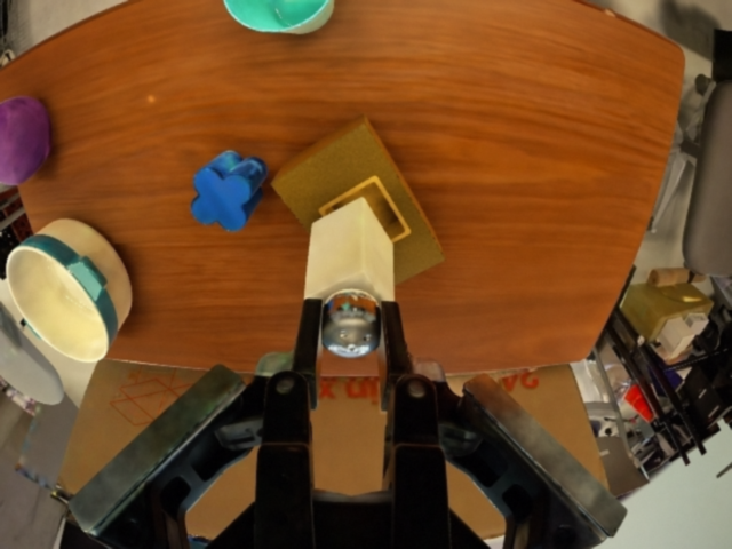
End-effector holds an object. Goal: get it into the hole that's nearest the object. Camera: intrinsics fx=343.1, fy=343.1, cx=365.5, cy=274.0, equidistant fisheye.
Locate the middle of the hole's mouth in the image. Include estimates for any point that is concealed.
[365, 221]

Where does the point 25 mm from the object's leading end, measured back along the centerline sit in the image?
[352, 260]

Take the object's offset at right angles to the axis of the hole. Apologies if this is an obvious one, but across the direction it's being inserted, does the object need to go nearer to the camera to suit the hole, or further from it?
nearer

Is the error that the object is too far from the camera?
Yes

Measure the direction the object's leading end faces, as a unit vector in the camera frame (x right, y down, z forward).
[-0.02, -0.61, 0.79]

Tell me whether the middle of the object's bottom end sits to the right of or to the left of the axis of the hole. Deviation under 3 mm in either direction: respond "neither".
left

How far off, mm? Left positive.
7.0 mm

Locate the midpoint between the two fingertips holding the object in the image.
[350, 317]

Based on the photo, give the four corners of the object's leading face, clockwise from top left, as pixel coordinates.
[310, 222], [362, 194], [394, 244], [344, 267]

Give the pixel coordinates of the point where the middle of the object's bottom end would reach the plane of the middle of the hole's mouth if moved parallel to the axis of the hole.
[353, 224]

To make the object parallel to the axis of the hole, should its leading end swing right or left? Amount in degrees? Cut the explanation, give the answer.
0 degrees

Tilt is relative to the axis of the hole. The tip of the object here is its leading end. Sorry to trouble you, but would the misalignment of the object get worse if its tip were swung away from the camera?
No

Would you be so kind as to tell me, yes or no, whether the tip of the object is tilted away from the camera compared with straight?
No

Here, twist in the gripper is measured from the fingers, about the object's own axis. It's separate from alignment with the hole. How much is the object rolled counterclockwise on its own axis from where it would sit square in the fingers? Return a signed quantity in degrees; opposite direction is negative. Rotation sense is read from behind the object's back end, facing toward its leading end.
34

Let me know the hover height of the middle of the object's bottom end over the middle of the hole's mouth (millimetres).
11.6

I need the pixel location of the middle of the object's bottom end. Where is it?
[353, 233]

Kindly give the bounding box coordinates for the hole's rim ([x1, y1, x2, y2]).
[323, 180, 406, 257]
